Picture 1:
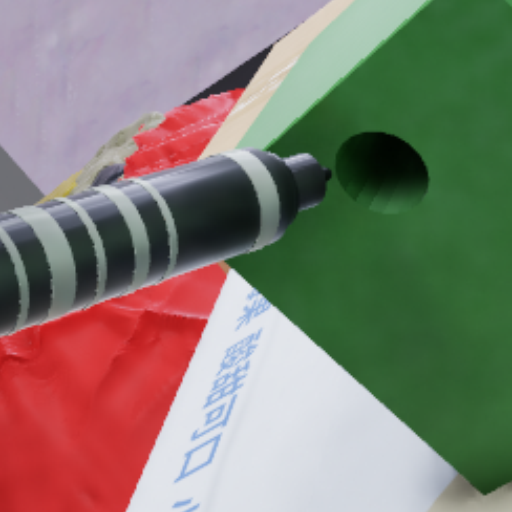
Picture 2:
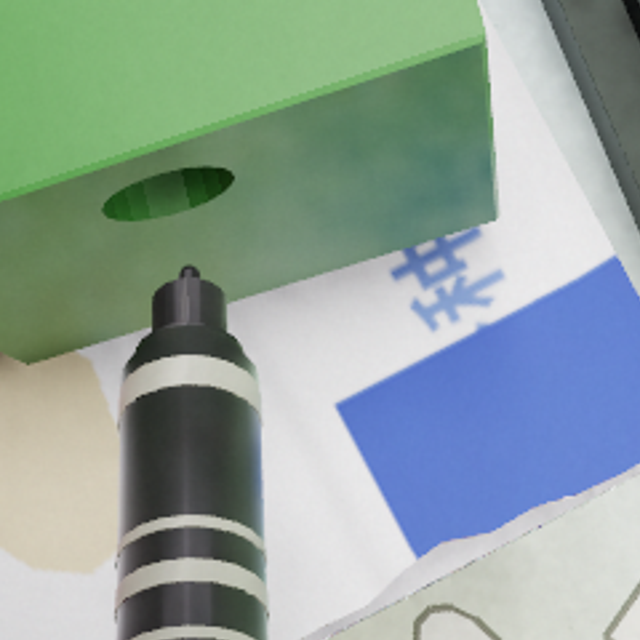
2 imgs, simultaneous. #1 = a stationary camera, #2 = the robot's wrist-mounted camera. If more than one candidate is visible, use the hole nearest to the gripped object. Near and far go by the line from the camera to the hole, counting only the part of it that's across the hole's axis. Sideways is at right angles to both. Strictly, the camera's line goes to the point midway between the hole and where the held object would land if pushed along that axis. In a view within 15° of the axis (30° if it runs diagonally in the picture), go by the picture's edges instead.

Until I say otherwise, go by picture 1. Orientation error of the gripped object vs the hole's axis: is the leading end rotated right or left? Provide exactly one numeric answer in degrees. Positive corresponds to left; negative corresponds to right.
-29
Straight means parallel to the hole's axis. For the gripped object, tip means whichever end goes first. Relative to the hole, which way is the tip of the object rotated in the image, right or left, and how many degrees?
Right, 29 degrees
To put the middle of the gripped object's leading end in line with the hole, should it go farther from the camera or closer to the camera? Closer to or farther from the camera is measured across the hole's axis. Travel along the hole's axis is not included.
Farther
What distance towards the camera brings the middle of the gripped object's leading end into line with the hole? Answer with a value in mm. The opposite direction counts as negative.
-3
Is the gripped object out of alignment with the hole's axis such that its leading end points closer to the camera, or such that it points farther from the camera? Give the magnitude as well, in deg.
Farther, 1 deg
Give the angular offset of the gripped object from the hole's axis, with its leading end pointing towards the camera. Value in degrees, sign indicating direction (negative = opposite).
-1
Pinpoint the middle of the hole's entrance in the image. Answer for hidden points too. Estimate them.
[381, 173]
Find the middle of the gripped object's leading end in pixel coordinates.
[329, 172]
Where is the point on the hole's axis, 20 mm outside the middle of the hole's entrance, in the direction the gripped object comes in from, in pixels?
[334, 258]
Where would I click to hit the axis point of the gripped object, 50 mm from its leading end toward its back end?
[4, 273]
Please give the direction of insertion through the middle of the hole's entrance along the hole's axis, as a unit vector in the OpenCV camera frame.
[0.37, -0.53, 0.77]
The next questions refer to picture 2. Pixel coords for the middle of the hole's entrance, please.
[168, 194]
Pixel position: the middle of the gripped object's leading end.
[189, 267]
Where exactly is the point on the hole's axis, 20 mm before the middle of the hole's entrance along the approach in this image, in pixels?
[220, 391]
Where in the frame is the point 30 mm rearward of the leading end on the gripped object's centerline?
[191, 544]
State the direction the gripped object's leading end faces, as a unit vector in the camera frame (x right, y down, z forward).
[-0.02, -0.88, 0.48]
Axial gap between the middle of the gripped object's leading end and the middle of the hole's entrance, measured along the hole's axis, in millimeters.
9 mm
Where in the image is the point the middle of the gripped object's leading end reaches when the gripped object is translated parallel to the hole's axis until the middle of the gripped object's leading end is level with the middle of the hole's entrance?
[164, 172]
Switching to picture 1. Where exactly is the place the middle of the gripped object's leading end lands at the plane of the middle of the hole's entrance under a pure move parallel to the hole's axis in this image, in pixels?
[351, 136]
